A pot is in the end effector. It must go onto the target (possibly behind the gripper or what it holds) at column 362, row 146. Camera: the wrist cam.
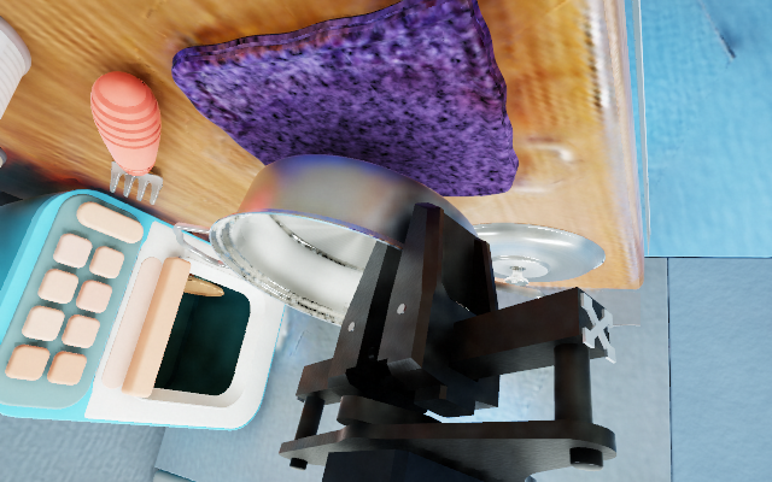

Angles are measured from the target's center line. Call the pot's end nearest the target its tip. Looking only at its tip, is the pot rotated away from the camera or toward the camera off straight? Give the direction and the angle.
Away from the camera, 6°
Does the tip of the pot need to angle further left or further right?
Further left
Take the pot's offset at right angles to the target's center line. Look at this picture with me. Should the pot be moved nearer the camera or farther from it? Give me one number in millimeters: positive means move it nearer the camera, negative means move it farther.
+11.0 mm
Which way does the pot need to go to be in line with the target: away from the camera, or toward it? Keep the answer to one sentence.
It needs to go toward the camera.
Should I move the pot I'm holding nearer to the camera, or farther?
I should move it nearer.
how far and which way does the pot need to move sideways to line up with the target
8.0 mm left
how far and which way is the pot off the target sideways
8.0 mm right
